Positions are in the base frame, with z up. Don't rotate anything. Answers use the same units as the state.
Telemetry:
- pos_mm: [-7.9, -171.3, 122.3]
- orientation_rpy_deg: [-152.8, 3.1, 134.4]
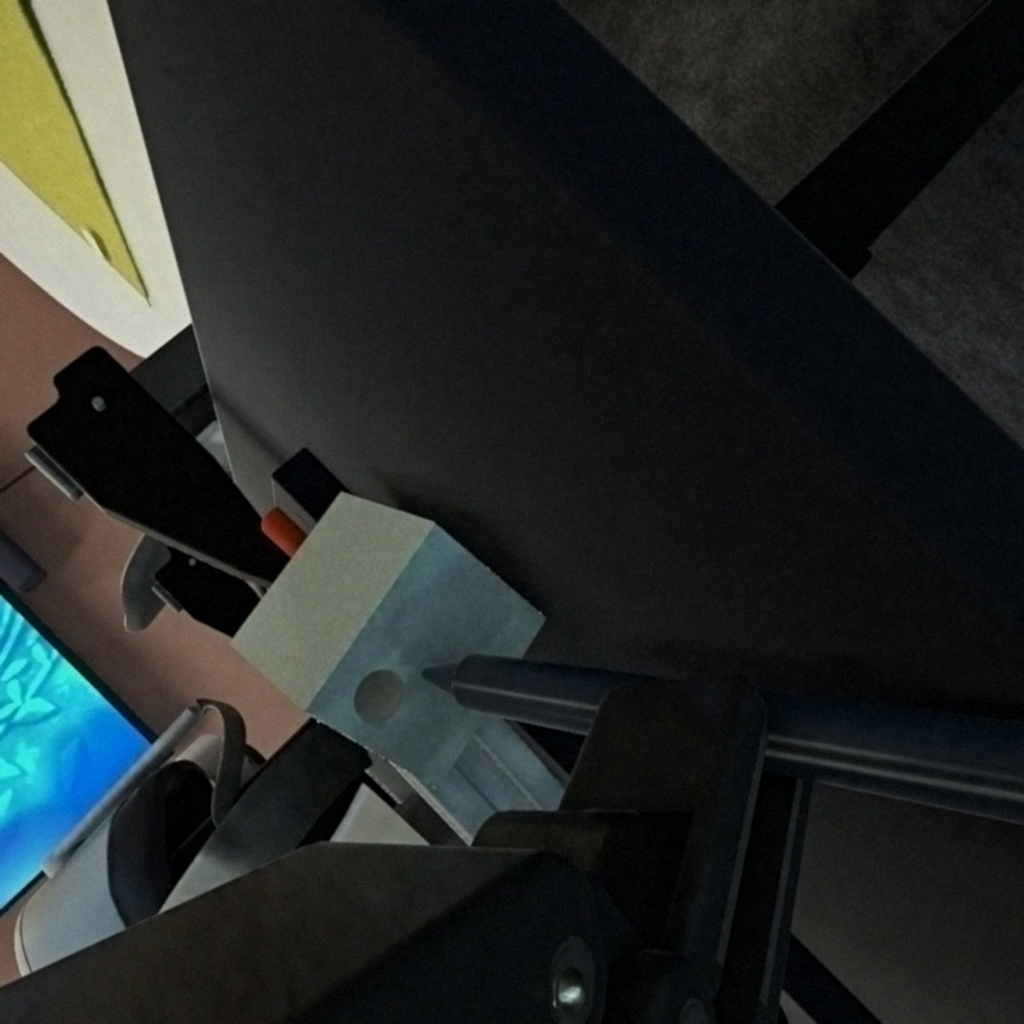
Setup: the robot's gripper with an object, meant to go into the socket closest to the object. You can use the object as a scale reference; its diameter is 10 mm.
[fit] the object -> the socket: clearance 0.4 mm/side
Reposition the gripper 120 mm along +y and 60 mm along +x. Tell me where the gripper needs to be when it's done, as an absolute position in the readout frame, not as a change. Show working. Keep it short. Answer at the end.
Now at [-7.9, -171.3, 122.3]
Move by [60.0, 120.0, 0.0]
x: -7.9 + 60.0 = 52.1
y: -171.3 + 120.0 = -51.3
z: 122.3 + 0.0 = 122.3
=> [52.1, -51.3, 122.3]
